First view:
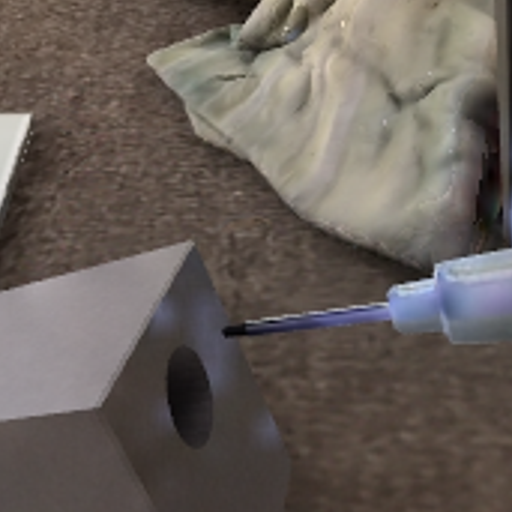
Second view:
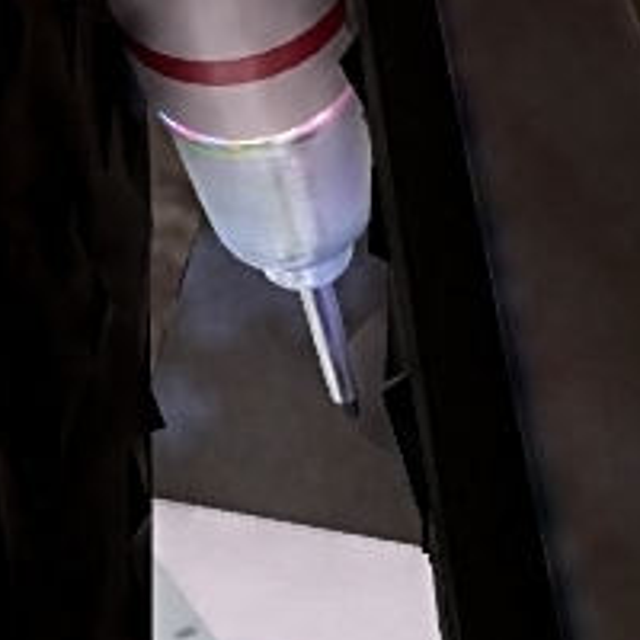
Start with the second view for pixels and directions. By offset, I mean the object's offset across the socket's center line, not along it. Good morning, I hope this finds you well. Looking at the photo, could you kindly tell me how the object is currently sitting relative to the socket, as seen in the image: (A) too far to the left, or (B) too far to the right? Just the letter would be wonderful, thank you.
A
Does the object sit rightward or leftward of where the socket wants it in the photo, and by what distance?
Leftward, 5.7 mm
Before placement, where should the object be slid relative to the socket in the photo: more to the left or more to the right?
It should be slid more to the right.
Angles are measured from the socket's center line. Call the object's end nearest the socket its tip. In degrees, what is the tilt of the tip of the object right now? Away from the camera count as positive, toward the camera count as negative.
-6.4°
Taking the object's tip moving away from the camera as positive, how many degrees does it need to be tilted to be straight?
6.4°
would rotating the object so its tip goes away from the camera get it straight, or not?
yes
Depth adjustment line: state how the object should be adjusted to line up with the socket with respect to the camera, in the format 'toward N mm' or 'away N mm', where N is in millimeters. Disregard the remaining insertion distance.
away 3.9 mm
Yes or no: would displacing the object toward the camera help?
No
